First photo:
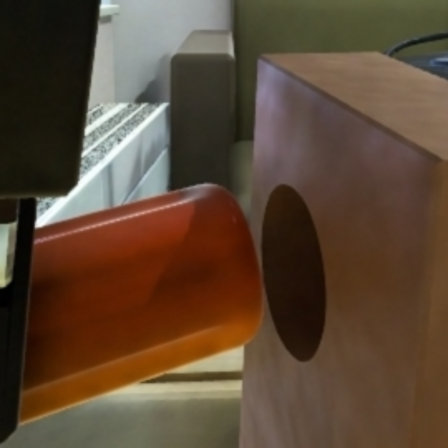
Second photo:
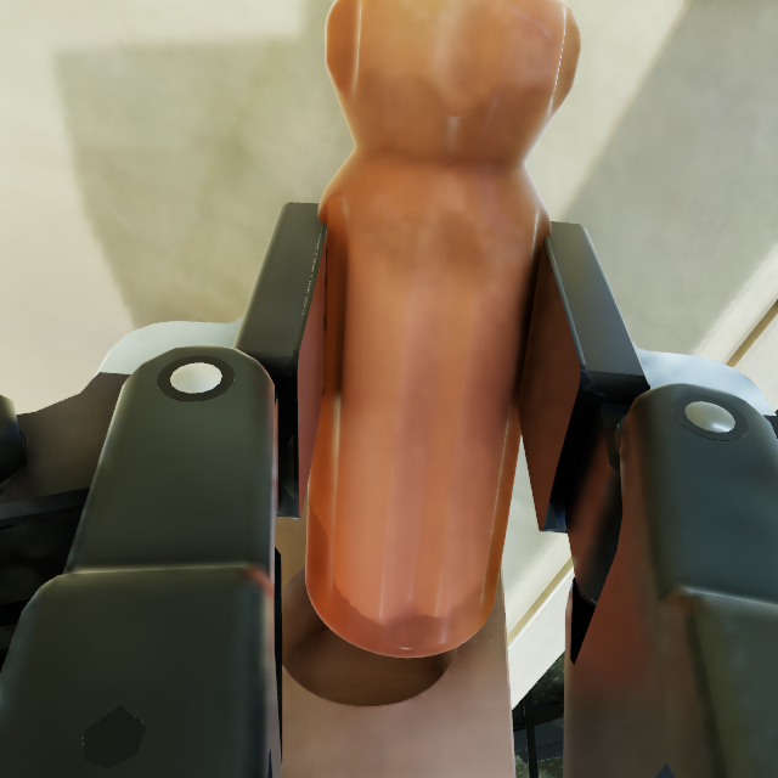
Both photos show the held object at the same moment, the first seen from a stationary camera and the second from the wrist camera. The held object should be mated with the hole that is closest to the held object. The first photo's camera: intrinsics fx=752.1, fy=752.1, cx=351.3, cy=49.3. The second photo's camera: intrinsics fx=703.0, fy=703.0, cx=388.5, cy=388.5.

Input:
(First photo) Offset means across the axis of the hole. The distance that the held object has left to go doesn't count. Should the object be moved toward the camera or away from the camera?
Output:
toward the camera

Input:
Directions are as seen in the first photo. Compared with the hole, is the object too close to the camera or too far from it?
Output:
Too far

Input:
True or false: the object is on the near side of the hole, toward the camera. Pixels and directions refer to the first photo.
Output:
False

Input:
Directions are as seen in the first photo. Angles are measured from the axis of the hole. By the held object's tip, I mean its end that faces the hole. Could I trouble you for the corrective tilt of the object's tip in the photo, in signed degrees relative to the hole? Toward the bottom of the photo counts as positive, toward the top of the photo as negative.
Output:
+8°

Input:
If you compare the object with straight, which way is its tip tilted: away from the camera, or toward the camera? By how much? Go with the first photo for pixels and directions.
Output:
Toward the camera, 6 degrees

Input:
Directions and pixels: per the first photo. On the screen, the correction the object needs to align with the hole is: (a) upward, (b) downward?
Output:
(b) downward

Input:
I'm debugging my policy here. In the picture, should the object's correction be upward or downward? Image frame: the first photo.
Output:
Downward
